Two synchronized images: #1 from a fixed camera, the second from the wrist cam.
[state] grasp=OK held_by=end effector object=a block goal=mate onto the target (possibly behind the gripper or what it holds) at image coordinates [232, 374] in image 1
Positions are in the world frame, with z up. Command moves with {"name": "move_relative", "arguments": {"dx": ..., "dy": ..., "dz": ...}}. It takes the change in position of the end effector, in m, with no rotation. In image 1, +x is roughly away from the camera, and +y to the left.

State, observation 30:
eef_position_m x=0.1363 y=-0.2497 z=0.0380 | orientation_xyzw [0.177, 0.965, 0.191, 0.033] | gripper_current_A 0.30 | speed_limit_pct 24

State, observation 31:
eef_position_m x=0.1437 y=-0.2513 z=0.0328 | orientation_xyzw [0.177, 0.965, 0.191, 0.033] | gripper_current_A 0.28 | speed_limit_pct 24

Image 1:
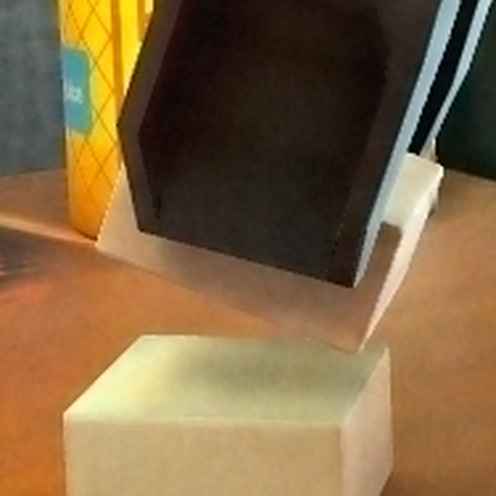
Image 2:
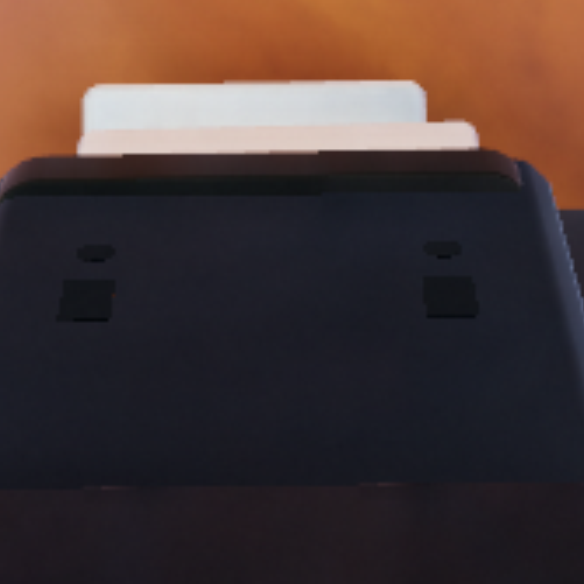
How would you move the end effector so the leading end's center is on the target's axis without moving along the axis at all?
{"name": "move_relative", "arguments": {"dx": -0.0013, "dy": 0.0032, "dz": 0.0000}}

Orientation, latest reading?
[0.177, 0.965, 0.191, 0.033]

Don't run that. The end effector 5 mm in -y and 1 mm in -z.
{"name": "move_relative", "arguments": {"dx": 0.0000, "dy": -0.0050, "dz": -0.0010}}

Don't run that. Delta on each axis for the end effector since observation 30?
x=0.0074 y=-0.0016 z=-0.0052
